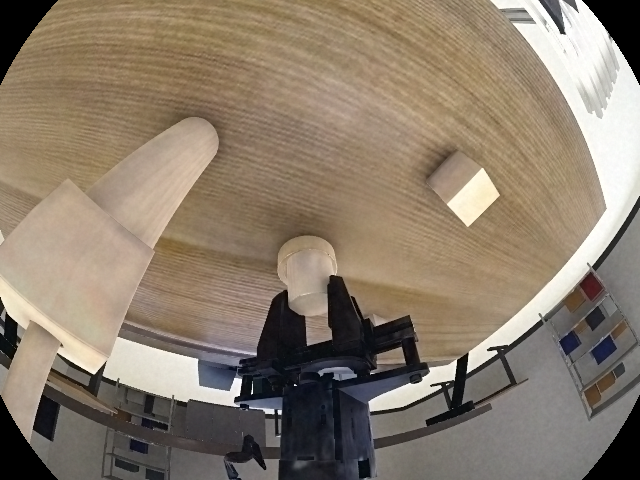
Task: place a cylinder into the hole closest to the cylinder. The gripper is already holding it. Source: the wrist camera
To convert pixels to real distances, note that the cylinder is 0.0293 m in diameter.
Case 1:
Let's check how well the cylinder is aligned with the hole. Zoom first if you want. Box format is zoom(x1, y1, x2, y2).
zoom(240, 200, 370, 330)
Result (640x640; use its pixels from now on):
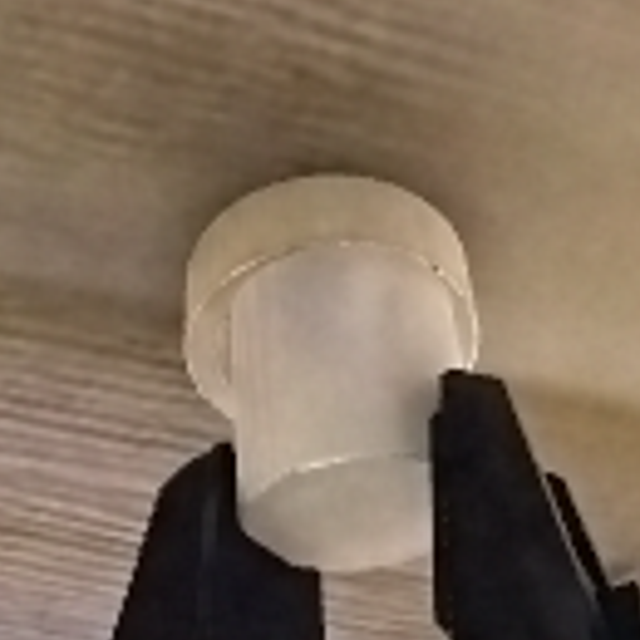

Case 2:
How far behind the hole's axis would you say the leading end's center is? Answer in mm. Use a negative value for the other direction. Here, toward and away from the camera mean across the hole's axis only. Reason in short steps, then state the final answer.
Leading end at [340, 313], hole at [332, 354]
Gap along the axis ≈ 3.2 mm
Pushed straight in, it lands at [339, 297]
Its miss has a component of 56.2 px toward the viewer
Scale that way ≈ 5.04 px/mm
Offset = 56.2 / 5.04 = 11.2 mm
Final answer: -11.2

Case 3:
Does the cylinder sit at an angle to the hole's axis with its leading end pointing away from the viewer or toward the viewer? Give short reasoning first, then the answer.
Leading end at [340, 313]
30 mm back along its center line: [362, 513]
If it were straight, that would be at [357, 496]
The difference has a component of 19.3 px away from the viewer
At about 4.92 px/mm, that's 19.3 / 4.92 = 3.9 mm
Its back end leans asin(3.9 / 30) = 7° that way, so its leading end points toward the viewer
Final answer: Toward
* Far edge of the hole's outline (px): [339, 427]
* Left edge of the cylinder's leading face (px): [231, 324]
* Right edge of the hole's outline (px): [448, 344]
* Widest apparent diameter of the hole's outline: 232 px
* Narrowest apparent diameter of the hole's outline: 157 px
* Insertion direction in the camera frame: [-0.10, -0.64, 0.77]
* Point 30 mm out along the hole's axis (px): [347, 529]
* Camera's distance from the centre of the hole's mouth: 17.1 cm
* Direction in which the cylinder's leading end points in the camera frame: [-0.11, -0.73, 0.67]
